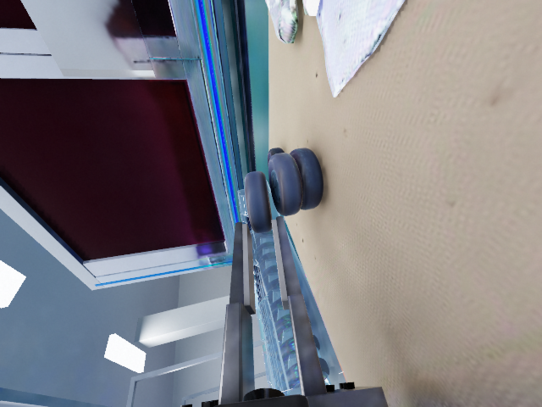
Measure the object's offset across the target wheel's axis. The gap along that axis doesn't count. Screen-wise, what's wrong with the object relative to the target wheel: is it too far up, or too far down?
It's too far down on the screen.
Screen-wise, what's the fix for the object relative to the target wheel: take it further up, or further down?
Take it further up on the screen.
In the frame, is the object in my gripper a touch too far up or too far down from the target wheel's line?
down
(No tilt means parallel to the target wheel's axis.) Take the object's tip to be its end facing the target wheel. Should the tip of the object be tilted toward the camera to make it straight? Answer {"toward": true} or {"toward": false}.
{"toward": false}
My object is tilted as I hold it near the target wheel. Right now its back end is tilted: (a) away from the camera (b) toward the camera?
a
